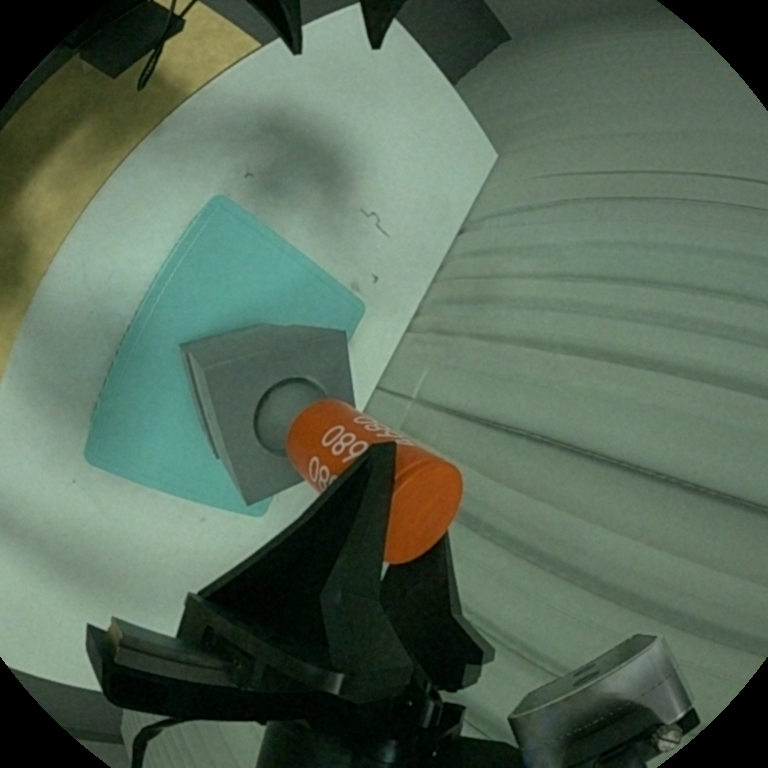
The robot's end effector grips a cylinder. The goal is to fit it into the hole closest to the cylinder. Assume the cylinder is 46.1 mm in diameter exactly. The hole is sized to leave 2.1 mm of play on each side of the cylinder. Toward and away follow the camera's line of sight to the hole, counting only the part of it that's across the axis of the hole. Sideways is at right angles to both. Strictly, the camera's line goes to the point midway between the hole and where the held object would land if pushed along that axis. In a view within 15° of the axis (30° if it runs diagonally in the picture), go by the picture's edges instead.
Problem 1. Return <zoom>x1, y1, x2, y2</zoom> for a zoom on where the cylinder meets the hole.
<zoom>200, 320, 480, 600</zoom>
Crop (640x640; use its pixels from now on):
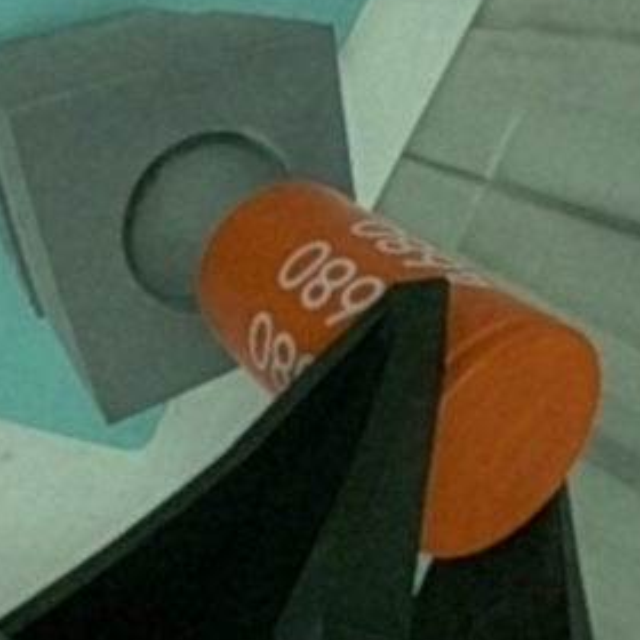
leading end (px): (284, 271)
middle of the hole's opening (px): (214, 226)
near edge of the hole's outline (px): (142, 174)
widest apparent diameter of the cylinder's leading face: 188 px
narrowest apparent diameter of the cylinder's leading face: 152 px
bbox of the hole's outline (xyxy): [123, 131, 296, 314]
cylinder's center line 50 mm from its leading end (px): (405, 369)
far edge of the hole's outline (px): (278, 270)
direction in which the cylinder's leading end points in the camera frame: [-0.60, -0.25, 0.76]
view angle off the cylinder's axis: 37 degrees
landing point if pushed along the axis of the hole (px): (237, 238)
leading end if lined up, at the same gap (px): (260, 258)

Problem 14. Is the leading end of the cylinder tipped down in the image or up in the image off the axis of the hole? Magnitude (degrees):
up, 4 degrees

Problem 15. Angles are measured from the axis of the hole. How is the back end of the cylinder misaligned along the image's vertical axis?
Tilted down

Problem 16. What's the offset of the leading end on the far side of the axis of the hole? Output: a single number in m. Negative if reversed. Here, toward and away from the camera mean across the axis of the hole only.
0.0081
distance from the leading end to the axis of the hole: 0.0082 m
